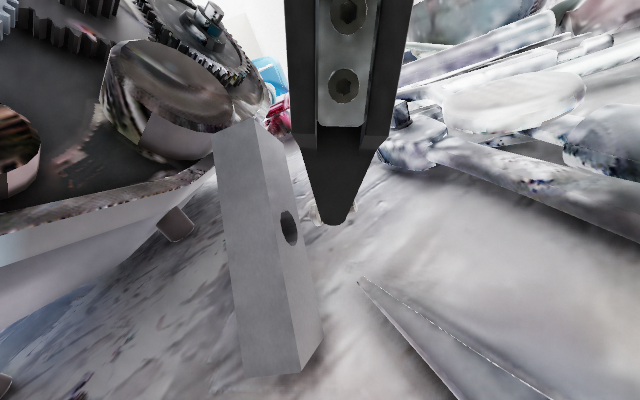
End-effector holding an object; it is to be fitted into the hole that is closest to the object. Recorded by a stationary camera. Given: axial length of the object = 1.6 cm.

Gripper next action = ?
It's lined up and straight, so slide it straight in.
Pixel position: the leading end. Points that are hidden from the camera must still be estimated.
(311, 216)
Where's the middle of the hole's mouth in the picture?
(289, 227)
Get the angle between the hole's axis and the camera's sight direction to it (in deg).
67 deg
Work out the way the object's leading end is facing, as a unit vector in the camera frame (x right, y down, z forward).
[-0.93, 0.27, 0.26]
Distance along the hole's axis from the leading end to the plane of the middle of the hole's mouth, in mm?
8.5 mm
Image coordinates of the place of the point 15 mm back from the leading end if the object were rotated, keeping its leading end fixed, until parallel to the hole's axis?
(353, 204)
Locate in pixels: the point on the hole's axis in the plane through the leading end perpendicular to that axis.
(311, 221)
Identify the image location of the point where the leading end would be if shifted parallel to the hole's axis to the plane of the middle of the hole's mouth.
(289, 222)
